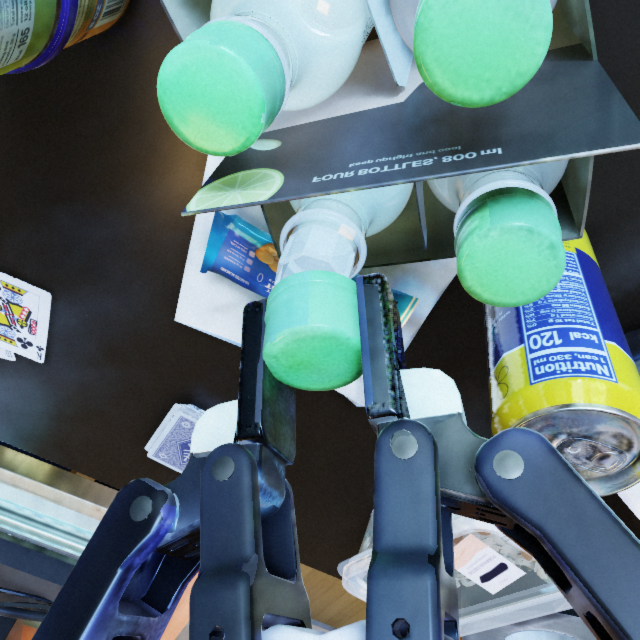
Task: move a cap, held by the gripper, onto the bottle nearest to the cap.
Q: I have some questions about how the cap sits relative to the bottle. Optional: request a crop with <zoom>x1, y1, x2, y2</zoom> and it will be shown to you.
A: <zoom>230, 190, 440, 400</zoom>
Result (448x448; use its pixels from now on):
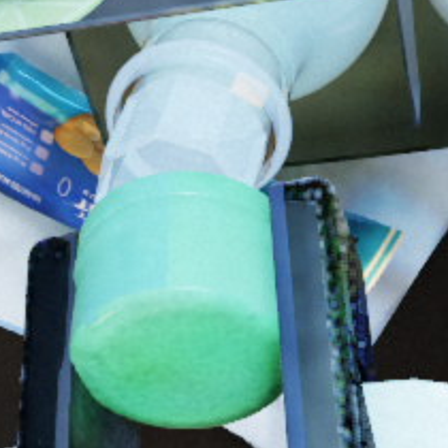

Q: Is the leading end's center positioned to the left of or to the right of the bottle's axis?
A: Right

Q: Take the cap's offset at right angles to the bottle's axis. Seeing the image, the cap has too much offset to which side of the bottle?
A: The right

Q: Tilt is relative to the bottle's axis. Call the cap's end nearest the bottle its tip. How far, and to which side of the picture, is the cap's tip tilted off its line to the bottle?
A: 11° to the left

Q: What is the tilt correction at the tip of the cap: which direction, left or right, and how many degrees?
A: Right, 11°

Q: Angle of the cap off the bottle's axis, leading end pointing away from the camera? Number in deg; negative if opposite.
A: -5

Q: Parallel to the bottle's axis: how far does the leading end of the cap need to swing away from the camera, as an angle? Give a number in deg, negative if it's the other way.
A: 5

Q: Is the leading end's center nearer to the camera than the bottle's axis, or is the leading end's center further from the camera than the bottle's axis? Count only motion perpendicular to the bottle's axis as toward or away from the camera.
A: Nearer

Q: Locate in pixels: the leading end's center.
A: (187, 250)

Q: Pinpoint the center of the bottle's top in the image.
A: (171, 198)

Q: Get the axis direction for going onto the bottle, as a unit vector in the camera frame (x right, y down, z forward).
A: [0.19, -0.63, 0.75]

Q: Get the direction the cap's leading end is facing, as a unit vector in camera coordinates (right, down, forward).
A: [0.02, -0.74, 0.67]

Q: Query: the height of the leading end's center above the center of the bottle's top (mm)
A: 12

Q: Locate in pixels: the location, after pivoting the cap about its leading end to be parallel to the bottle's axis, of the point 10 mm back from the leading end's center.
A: (170, 305)

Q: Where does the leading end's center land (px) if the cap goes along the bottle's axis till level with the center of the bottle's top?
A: (206, 191)

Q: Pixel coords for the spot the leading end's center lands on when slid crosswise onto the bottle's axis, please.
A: (151, 257)
